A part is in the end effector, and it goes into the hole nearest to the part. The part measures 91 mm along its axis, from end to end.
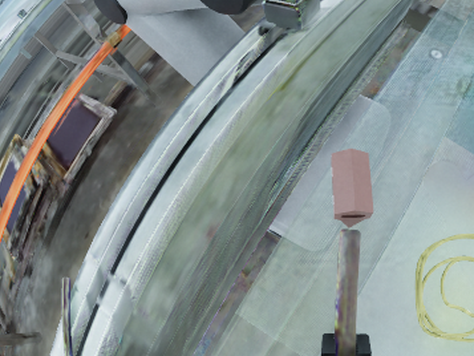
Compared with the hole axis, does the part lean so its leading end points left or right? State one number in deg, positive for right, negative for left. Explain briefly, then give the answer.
Leading end at (350, 229)
50 mm back along its center line: (347, 313)
If it were straight, that would be at (353, 313)
The difference has a component of 6.3 px left
At about 1.7 px/mm, that's 6.3 / 1.7 = 3.7 mm
Its back end leans asin(3.7 / 50) = 4° that way, so its leading end points right
=> 4
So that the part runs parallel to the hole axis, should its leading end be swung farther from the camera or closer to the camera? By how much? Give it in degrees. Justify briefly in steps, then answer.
If it were straight, the part would be seen about 78° from end-on
It's seen about 80° from end-on
Its back end leans 80 - 78 = 2° farther from the camera, so its leading end points closer to the camera
=> Farther, 2°
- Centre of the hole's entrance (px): (353, 216)
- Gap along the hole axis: 7.7 mm
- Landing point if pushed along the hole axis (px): (349, 217)
